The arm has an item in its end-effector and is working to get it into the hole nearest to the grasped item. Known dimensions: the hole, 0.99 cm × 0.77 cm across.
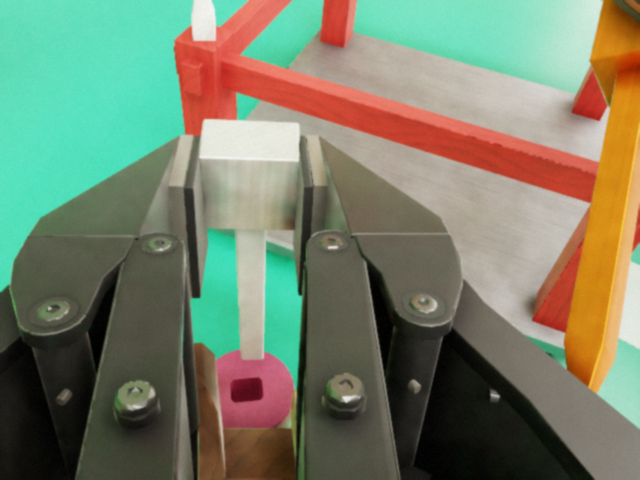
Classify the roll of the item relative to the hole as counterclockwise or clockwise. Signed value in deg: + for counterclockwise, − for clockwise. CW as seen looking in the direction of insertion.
-6
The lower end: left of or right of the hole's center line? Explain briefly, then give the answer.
Lower end at [252, 356], hole at [246, 389]
Gap along the axis ≈ 5.7 mm
Pushed straight in, it lands at [252, 365]
Its miss has a component of 6.0 px right
Scale that way ≈ 3.22 px/mm
Offset = 6.0 / 3.22 = 1.9 mm
Final answer: Right
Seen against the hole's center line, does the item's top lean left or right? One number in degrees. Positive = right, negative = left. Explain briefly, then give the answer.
Lower end at [252, 356]
50 mm back along its center line: [251, 253]
If it were straight, that would be at [251, 252]
The difference has a component of 0.3 px right
At about 4.07 px/mm, that's 0.3 / 4.07 = 0.1 mm
Its top leans asin(0.1 / 50) = 0° that way
Final answer: 0
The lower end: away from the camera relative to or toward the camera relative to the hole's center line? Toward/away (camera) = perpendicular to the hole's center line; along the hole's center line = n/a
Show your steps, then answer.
Lower end at [252, 356], hole at [246, 389]
Gap along the axis ≈ 5.7 mm
Pushed straight in, it lands at [252, 365]
Its miss has a component of 23.8 px away from the camera
Scale that way ≈ 2.89 px/mm
Offset = 23.8 / 2.89 = 8.2 mm
Final answer: Away
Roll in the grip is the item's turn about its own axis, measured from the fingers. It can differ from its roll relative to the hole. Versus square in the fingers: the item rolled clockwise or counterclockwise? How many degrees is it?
2 degrees clockwise
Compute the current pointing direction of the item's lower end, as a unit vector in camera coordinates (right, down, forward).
[-0.08, 0.66, 0.75]
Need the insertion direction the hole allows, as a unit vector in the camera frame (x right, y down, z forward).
[-0.08, 0.66, 0.75]
